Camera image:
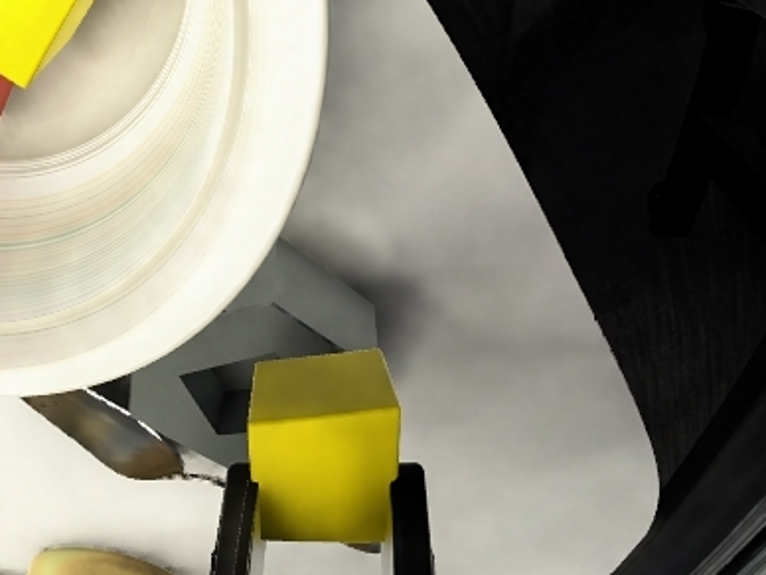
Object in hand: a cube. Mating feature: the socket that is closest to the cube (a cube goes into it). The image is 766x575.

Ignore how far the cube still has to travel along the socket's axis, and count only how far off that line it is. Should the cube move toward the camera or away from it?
away
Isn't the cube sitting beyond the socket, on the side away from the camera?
No
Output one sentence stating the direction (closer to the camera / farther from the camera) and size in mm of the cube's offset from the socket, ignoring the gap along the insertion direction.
The cube is 24.3 mm closer to the camera.
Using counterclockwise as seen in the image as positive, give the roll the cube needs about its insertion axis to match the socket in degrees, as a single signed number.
16
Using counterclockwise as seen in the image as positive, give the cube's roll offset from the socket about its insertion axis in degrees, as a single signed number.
-16
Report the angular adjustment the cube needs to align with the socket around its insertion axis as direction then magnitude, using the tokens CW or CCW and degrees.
CCW 16
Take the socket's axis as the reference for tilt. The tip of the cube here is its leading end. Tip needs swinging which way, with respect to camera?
Toward the camera.
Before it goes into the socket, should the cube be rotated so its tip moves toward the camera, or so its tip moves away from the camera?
It should be rotated so its tip moves toward the camera.
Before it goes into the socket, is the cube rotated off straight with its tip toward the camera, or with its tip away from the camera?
It's rotated with its tip away from the camera.
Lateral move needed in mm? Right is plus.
-18.3 mm
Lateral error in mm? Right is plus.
18.3 mm
